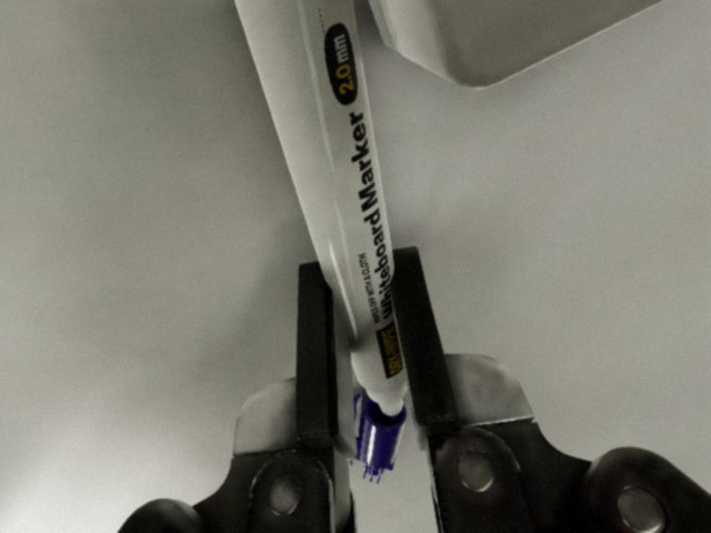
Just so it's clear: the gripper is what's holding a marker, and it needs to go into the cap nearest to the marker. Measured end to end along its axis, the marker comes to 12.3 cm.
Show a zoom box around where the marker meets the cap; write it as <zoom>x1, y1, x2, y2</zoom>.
<zoom>330, 340, 490, 500</zoom>
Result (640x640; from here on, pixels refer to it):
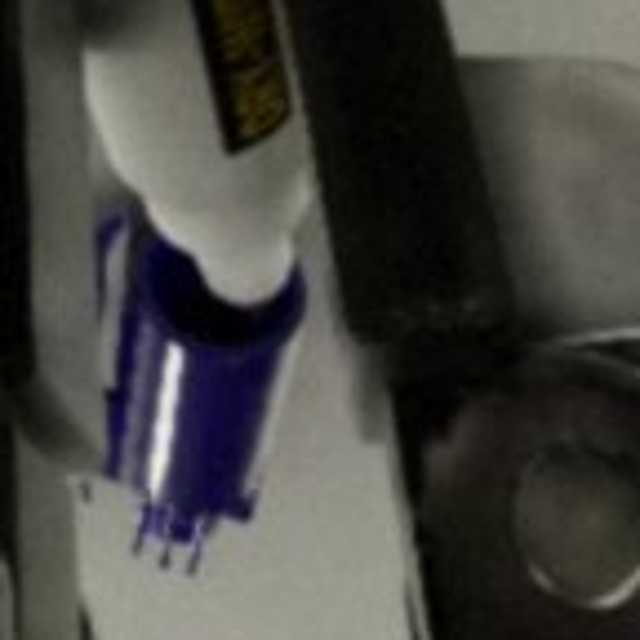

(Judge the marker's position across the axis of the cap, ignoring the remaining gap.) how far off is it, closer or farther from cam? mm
closer, 7.3 mm

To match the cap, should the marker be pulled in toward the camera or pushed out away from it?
Pushed out

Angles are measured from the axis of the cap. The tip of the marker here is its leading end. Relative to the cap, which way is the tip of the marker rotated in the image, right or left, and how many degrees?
Right, 12 degrees

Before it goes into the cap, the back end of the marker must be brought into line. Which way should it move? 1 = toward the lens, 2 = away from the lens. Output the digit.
2

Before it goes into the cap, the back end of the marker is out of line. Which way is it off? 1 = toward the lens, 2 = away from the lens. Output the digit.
1

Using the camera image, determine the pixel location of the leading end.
[256, 304]

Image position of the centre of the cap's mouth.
[222, 280]

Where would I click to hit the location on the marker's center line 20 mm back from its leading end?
[225, 176]

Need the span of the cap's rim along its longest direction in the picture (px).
149

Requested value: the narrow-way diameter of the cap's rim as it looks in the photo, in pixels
126

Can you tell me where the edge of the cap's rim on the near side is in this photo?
[207, 345]

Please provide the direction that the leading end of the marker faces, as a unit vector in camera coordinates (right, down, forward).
[0.18, 0.73, 0.65]

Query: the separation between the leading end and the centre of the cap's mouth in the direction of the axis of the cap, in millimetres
8.4

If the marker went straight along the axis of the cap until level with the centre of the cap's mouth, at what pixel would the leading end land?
[243, 362]
